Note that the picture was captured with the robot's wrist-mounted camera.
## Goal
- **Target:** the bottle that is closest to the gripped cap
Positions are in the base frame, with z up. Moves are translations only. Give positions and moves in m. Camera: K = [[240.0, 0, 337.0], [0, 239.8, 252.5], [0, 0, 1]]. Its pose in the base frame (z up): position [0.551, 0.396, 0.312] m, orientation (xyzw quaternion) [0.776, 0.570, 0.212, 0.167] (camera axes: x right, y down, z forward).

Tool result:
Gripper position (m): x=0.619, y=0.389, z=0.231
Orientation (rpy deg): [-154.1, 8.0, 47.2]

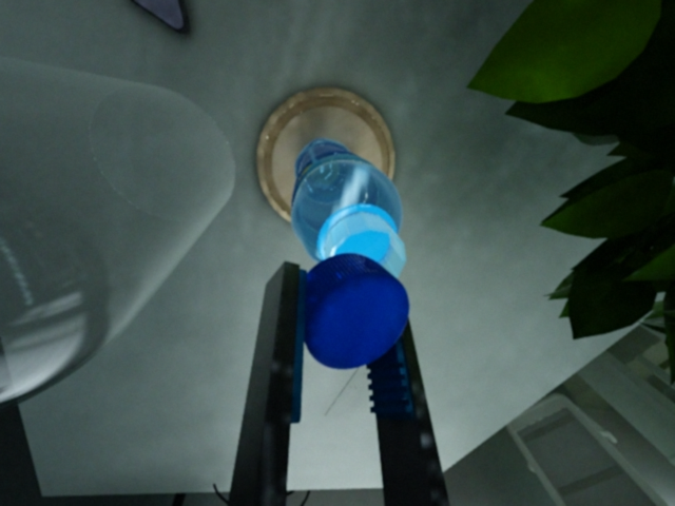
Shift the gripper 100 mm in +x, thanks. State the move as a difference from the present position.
x=0.100, y=0.000, z=0.000
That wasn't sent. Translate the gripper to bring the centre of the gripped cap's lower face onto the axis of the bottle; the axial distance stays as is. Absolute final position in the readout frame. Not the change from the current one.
x=0.614, y=0.404, z=0.231
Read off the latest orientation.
[-154.1, 8.0, 47.2]
